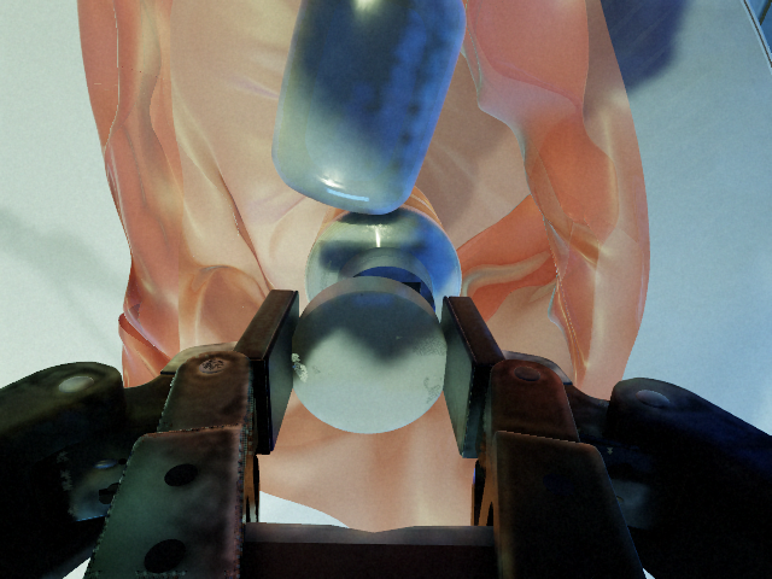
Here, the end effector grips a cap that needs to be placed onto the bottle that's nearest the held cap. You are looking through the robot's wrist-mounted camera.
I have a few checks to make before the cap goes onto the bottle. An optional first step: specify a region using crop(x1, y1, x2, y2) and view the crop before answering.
crop(240, 230, 520, 510)
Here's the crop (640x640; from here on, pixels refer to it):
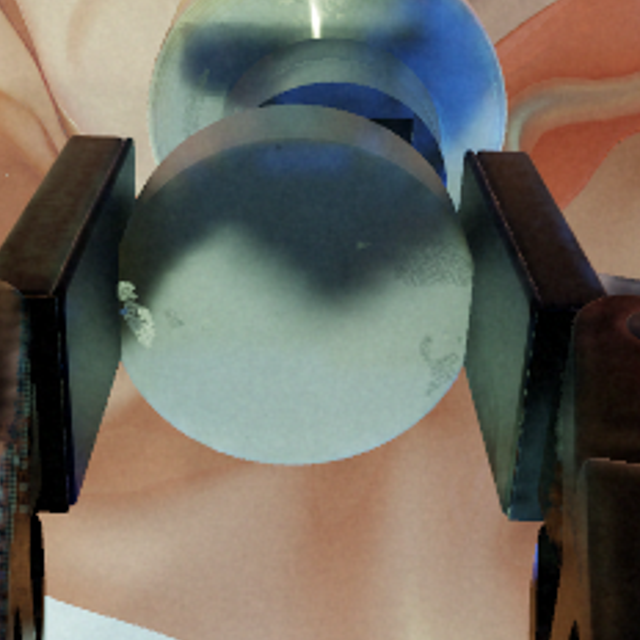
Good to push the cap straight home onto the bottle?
No. Tilt the cap's rear end 3 degrees farther from the camera, pivoting on its leading end. Move the cap 4.8 mm right. Then guide it straight on.
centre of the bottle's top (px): [331, 190]
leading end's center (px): [295, 265]
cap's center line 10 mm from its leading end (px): [294, 308]
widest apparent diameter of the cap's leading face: 340 px
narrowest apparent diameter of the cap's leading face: 303 px
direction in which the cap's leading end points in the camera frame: [-0.03, -0.35, 0.94]
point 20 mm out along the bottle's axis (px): [336, 266]
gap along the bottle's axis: 20.3 mm
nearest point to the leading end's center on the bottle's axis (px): [336, 267]
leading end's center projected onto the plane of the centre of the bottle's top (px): [295, 187]
